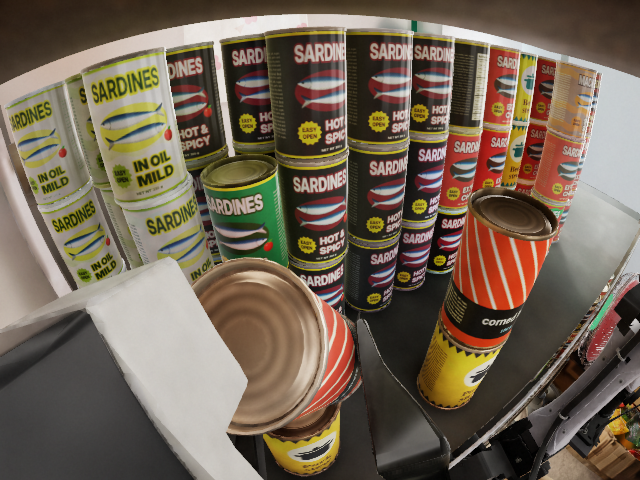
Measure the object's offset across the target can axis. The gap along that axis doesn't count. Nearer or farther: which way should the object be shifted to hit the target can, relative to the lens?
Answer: Nearer
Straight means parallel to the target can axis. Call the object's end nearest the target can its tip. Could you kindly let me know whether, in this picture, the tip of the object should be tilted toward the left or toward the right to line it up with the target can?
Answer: The tip should be tilted toward the left.
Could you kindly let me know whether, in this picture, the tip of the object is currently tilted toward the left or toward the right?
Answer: The tip is tilted toward the right.
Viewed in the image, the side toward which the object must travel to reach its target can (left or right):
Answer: Left
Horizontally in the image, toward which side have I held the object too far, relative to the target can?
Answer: The right.
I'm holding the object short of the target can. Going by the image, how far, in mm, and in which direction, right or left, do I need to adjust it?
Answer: 16.8 mm, left
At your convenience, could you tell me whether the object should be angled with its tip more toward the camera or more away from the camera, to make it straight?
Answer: Toward
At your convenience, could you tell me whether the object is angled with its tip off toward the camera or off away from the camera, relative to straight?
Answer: Away
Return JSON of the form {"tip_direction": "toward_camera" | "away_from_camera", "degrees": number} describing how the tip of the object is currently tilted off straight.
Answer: {"tip_direction": "away_from_camera", "degrees": 30}
